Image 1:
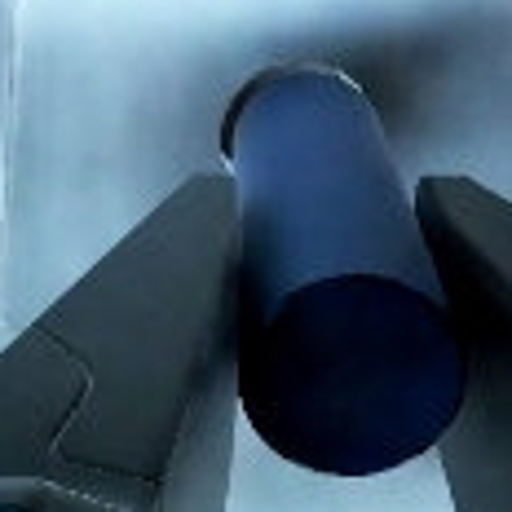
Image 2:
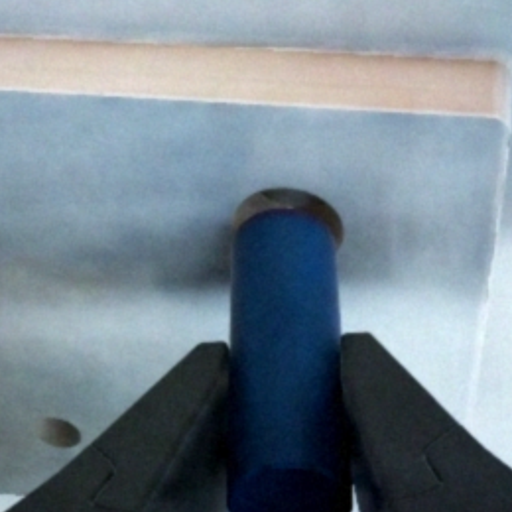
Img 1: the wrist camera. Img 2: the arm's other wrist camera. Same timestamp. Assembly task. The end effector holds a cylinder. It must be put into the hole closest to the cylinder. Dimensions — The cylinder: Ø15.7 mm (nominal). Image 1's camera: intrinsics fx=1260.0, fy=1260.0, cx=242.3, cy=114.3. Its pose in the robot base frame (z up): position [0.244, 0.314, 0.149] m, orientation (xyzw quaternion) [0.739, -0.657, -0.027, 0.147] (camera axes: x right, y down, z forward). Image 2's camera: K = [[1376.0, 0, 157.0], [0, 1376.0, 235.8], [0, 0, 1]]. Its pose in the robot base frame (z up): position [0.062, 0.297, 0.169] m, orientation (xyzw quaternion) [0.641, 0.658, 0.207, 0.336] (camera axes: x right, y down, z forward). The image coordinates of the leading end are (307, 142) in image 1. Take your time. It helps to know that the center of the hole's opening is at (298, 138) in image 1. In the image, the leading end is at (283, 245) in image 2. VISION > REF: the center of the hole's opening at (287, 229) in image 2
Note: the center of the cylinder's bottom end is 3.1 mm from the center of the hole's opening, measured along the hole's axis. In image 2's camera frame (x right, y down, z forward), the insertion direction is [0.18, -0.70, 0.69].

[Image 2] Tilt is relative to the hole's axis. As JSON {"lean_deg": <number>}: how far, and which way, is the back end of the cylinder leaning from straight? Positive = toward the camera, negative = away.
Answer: {"lean_deg": 5}
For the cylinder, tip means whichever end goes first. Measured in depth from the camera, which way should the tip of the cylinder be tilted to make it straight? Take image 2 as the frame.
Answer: Toward the camera
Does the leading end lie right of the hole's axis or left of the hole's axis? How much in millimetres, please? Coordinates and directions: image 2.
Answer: left, 0.2 mm
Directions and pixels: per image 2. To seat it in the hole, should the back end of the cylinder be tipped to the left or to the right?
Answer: left
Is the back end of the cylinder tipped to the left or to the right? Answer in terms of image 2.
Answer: right
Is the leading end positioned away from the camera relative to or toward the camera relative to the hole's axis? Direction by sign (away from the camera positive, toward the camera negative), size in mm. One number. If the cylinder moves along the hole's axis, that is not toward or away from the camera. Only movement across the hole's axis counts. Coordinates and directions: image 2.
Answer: 0.5
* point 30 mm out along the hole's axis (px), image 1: (368, 234)
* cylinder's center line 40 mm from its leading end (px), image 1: (341, 320)
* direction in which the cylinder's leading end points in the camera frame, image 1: [-0.02, -0.31, 0.95]
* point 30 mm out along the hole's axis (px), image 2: (262, 382)
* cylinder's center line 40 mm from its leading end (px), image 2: (288, 450)
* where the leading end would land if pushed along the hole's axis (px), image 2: (285, 231)
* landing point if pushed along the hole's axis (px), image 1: (301, 134)
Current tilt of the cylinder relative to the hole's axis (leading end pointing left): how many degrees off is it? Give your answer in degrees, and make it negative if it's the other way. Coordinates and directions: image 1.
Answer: -8
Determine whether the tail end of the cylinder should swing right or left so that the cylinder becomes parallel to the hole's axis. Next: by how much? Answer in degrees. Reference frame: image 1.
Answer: right, 8 deg
